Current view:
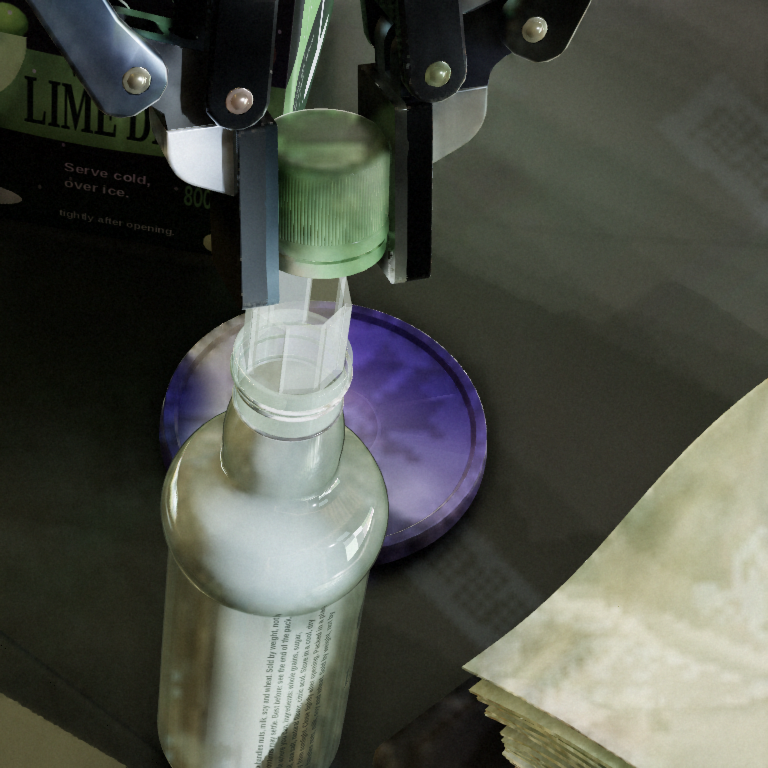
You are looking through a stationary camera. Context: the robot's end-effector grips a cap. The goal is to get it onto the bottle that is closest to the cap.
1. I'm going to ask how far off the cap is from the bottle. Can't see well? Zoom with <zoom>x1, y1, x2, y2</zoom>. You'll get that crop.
<zoom>150, 110, 480, 440</zoom>
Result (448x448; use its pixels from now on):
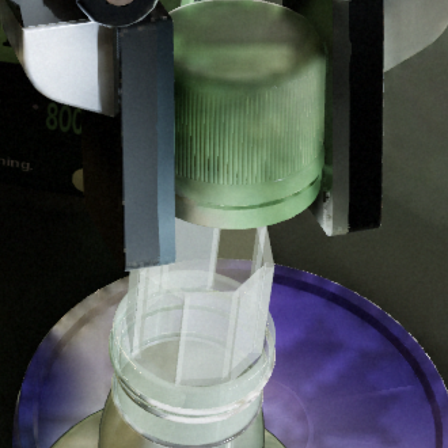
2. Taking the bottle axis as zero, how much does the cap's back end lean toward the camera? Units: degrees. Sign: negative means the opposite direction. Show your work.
If it were straight, the cap would be seen about 44° from end-on
It's seen about 57° from end-on
Its back end leans 57 - 44 = 13° away from the camera, so its leading end points toward the camera
So: -13
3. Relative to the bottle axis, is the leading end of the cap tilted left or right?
right
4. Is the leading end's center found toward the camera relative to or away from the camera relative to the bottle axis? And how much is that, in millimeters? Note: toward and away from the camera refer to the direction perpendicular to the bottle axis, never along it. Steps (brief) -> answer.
Leading end at (232, 181), bottle at (203, 248)
Gap along the axis ≈ 12.9 mm
Pushed straight on, it lands at (224, 243)
Its miss has a component of 8.1 px away from the camera
Scale that way ≈ 5.17 px/mm
Offset = 8.1 / 5.17 = 1.6 mm
So: away, 1.6 mm
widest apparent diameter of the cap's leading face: 178 px
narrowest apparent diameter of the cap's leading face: 96 px
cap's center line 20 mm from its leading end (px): (234, 57)
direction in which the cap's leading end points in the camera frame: [-0.03, 0.81, 0.58]
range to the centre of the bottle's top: 48.3 cm
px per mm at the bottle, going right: 7.0
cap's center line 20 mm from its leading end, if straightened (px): (244, 80)
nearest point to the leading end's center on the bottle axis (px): (211, 186)
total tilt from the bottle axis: 15°
